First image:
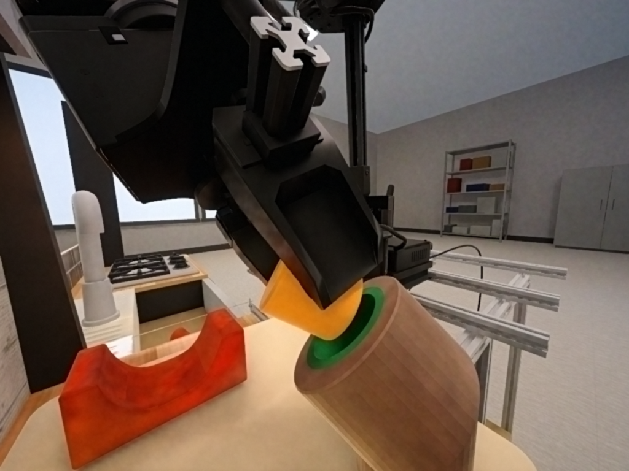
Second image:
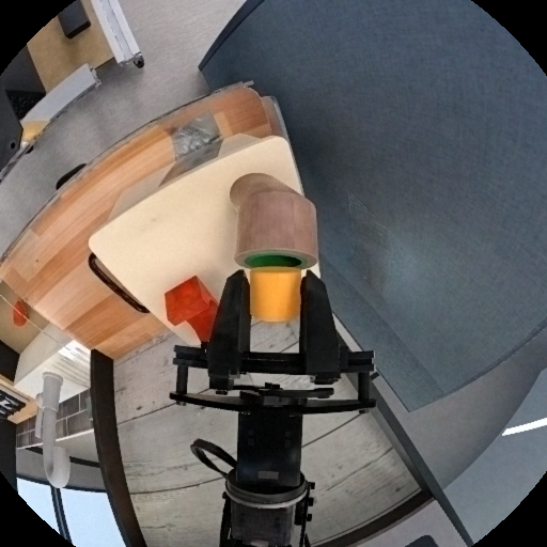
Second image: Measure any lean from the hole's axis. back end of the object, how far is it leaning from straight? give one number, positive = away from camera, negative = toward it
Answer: +21°
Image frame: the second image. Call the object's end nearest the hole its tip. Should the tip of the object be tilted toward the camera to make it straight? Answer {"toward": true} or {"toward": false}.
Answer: {"toward": false}
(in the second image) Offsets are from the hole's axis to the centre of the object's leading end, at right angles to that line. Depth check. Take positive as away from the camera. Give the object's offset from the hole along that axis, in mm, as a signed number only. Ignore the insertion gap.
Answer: -4.8
